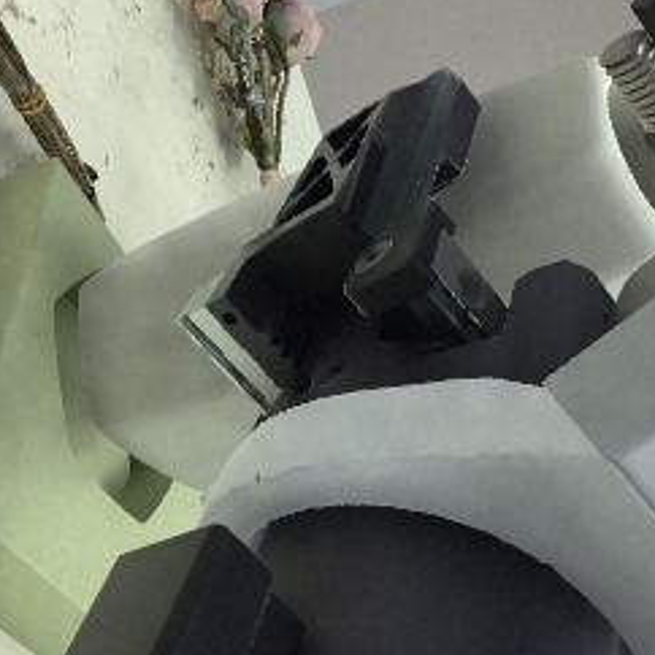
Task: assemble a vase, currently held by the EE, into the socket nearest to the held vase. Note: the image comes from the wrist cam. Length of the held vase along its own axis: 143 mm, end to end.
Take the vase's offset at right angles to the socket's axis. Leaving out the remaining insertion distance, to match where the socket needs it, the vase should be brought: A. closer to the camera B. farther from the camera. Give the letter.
A

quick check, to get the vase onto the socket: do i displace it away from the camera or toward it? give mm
toward the camera, 4 mm

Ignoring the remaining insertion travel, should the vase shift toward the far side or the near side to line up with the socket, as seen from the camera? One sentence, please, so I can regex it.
It should shift toward the near side.

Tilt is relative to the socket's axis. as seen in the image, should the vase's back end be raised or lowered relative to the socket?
it should be lowered.

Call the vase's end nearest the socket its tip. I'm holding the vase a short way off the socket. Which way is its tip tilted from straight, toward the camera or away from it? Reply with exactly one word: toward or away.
away

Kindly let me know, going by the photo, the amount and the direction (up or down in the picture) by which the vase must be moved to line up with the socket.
Down, 4 mm

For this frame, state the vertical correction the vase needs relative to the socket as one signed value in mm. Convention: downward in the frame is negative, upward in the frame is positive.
-4 mm
